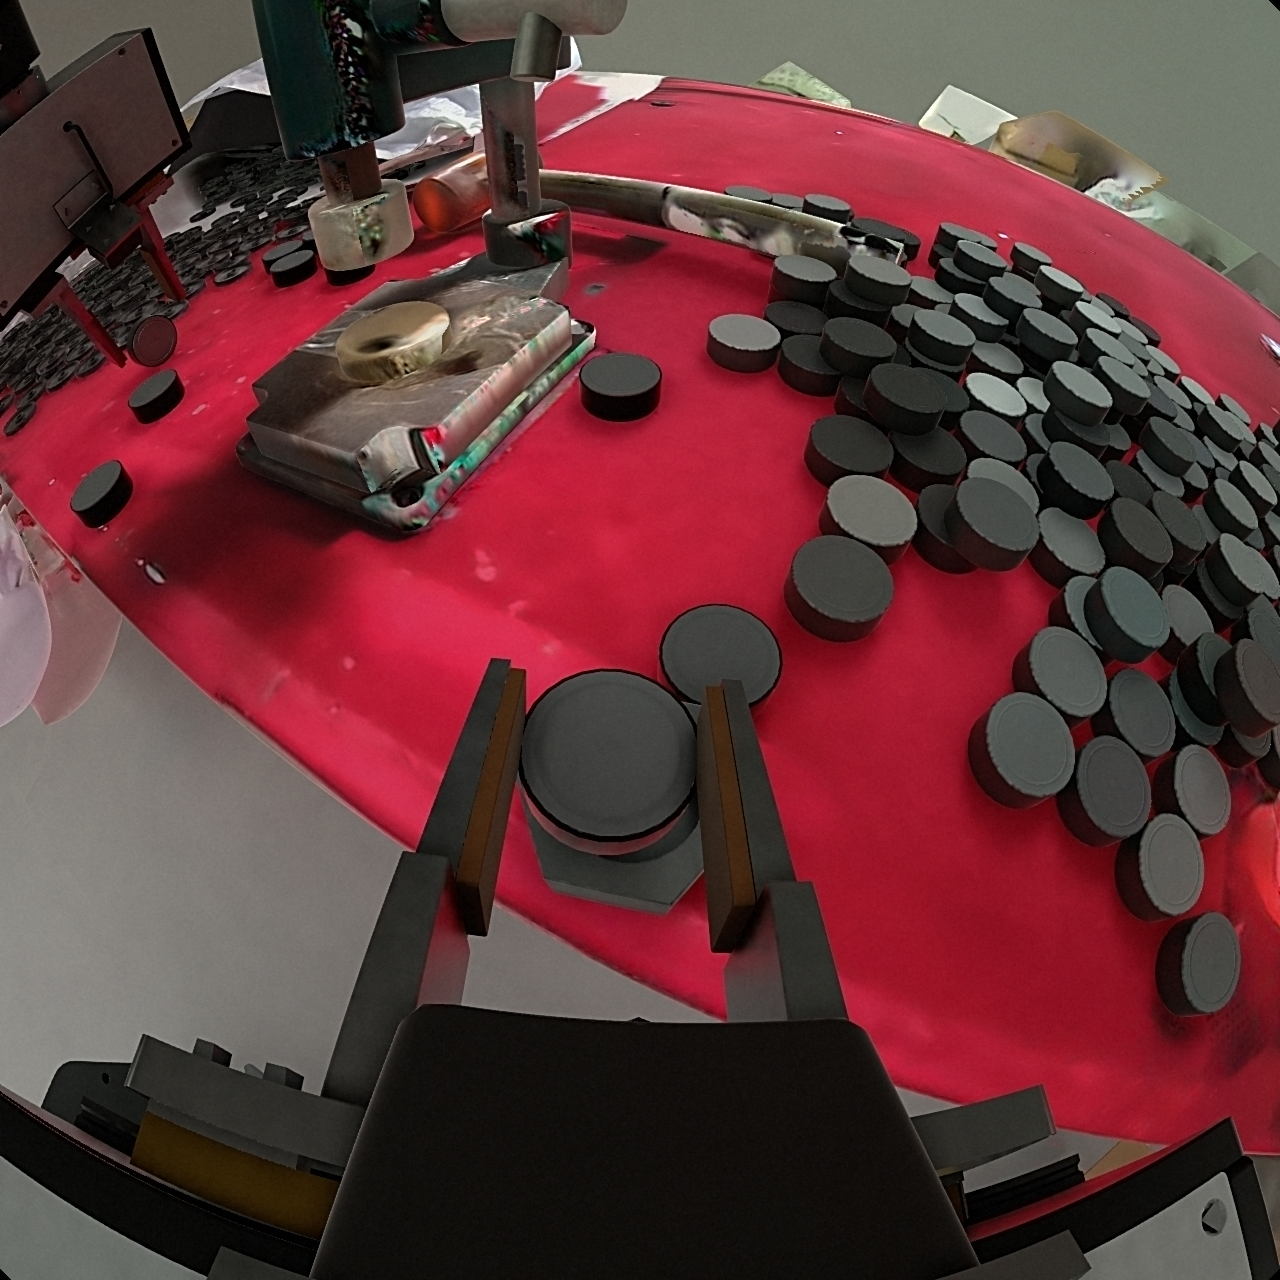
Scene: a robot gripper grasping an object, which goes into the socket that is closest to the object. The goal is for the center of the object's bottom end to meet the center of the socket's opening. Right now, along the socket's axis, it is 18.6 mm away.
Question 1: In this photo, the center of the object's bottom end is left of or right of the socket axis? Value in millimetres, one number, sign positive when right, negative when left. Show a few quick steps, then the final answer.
Leading end at (606, 774), socket at (630, 788)
Gap along the axis ≈ 18.6 mm
Pushed straight in, it lands at (608, 799)
Its miss has a component of 21.5 px left
Scale that way ≈ 4.3 px/mm
Offset = 21.5 / 4.3 = 5.0 mm
So: -5.0

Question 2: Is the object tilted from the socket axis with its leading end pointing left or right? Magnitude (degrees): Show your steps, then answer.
Leading end at (606, 774)
10 mm back along its center line: (609, 757)
If it were straight, that would be at (605, 757)
The difference has a component of 4.0 px right
At about 5.28 px/mm, that's 4.0 / 5.28 = 0.8 mm
Its rear end leans asin(0.8 / 10) = 5° that way, so its leading end points left
So: 5° left

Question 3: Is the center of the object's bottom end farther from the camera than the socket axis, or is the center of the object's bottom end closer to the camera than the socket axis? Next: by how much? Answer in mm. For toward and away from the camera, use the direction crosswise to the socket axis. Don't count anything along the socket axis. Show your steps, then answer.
Leading end at (606, 774), socket at (630, 788)
Gap along the axis ≈ 18.6 mm
Pushed straight in, it lands at (608, 799)
Its miss has a component of 10.8 px closer to the camera
Scale that way ≈ 4.07 px/mm
Offset = 10.8 / 4.07 = 2.7 mm
So: 2.7 mm closer

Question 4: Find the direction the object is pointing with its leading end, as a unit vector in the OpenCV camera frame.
[-0.10, 0.52, 0.85]
